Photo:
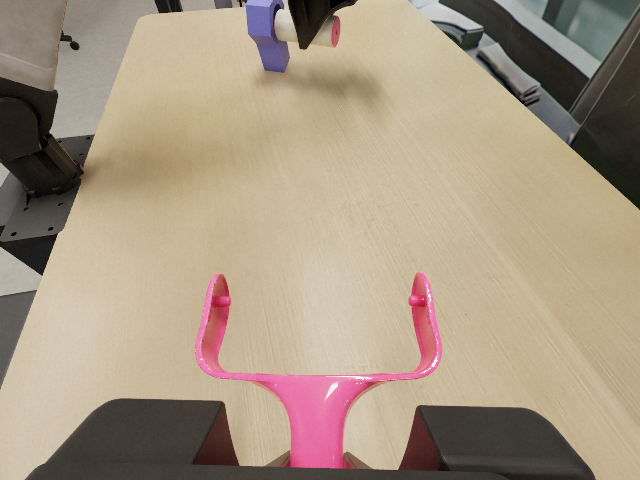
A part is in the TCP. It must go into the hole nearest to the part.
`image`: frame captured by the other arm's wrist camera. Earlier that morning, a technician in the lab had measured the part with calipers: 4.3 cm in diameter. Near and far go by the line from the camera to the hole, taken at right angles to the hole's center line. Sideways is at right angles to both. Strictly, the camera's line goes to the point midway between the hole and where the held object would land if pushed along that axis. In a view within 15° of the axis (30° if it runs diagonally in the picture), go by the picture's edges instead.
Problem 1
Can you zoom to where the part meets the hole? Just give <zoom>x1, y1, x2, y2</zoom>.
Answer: <zoom>260, 0, 360, 100</zoom>
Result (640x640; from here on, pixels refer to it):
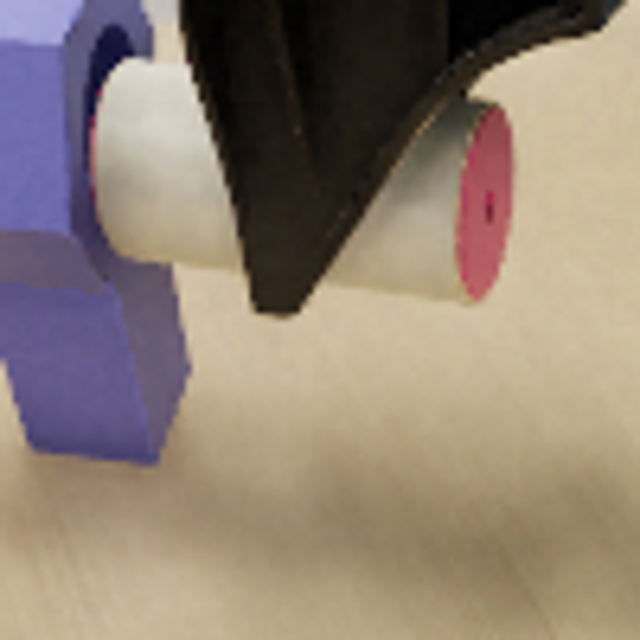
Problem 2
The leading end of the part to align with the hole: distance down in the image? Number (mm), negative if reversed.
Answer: -7
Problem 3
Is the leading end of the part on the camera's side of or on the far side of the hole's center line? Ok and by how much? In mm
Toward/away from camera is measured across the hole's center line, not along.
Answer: Can't tell exactly from this view: somewhere between 14 mm to the camera's side and 6 mm to the far side. A closer look or another angle would help.
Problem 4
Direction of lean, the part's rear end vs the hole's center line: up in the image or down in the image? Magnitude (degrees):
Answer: Down, 1°
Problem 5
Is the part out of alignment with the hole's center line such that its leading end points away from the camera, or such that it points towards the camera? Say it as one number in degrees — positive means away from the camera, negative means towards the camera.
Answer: +6
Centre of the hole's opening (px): (115, 128)
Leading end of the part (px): (125, 160)
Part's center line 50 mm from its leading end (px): (302, 182)
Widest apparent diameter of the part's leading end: 197 px
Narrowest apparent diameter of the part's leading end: 73 px
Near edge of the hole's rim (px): (84, 124)
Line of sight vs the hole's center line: 69°
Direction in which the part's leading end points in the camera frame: [-0.93, -0.27, 0.23]
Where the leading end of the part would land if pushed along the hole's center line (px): (116, 159)
